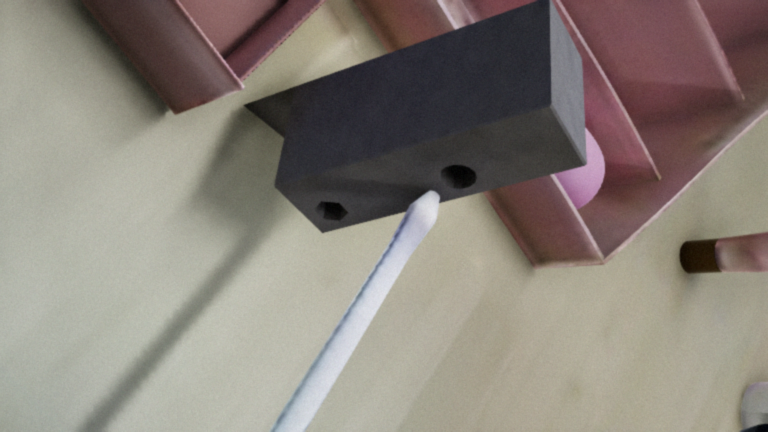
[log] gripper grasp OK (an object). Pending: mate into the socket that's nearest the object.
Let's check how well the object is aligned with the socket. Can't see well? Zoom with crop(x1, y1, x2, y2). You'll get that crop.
crop(350, 120, 530, 300)
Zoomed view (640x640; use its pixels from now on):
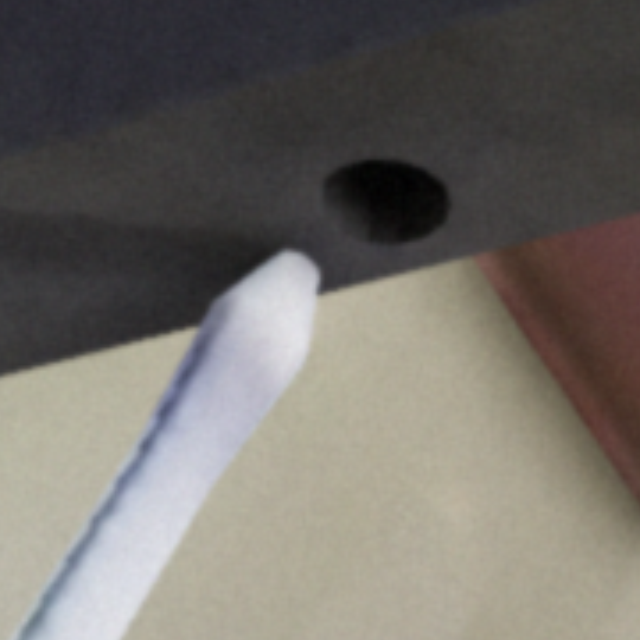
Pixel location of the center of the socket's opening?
(383, 202)
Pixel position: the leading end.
(297, 268)
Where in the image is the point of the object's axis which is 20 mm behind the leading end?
(191, 437)
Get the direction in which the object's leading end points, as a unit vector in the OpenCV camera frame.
[0.45, -0.67, 0.59]
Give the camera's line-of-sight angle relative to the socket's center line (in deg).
52 degrees
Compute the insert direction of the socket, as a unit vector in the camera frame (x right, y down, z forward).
[0.10, -0.81, 0.58]
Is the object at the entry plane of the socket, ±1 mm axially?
Yes
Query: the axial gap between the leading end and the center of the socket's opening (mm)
0.7 mm
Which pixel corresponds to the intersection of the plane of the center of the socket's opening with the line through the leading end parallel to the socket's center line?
(297, 261)
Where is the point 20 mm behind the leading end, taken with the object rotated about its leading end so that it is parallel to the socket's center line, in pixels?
(281, 472)
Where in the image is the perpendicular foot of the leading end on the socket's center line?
(382, 209)
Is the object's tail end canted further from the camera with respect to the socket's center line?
No
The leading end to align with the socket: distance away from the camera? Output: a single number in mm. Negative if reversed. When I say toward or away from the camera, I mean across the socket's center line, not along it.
-8.5
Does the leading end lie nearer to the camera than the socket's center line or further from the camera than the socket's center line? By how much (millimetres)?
Further, 8.5 mm
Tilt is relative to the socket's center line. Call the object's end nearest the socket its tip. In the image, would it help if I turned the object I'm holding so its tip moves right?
No
